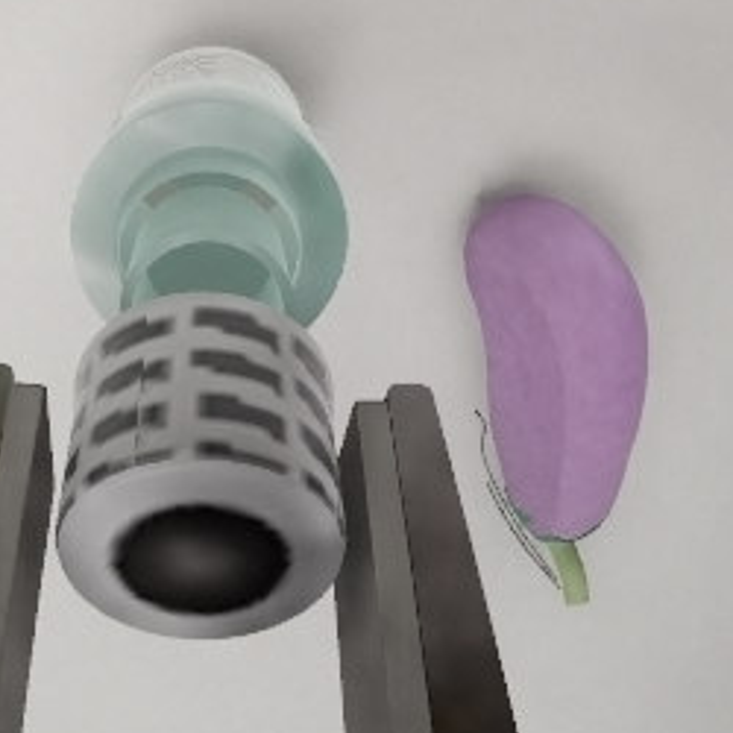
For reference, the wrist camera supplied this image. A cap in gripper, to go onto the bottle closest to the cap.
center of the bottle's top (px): (207, 313)
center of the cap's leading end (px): (203, 398)
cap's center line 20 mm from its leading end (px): (200, 536)
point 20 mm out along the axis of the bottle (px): (205, 388)
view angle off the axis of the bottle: 21 degrees
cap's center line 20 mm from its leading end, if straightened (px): (200, 496)
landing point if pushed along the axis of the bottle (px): (204, 363)
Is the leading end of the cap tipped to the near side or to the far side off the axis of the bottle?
near side
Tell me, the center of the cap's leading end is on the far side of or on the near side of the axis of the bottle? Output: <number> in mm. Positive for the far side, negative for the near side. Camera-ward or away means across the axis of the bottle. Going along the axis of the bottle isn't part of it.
6.2
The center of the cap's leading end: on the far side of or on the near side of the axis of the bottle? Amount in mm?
far side, 6.2 mm
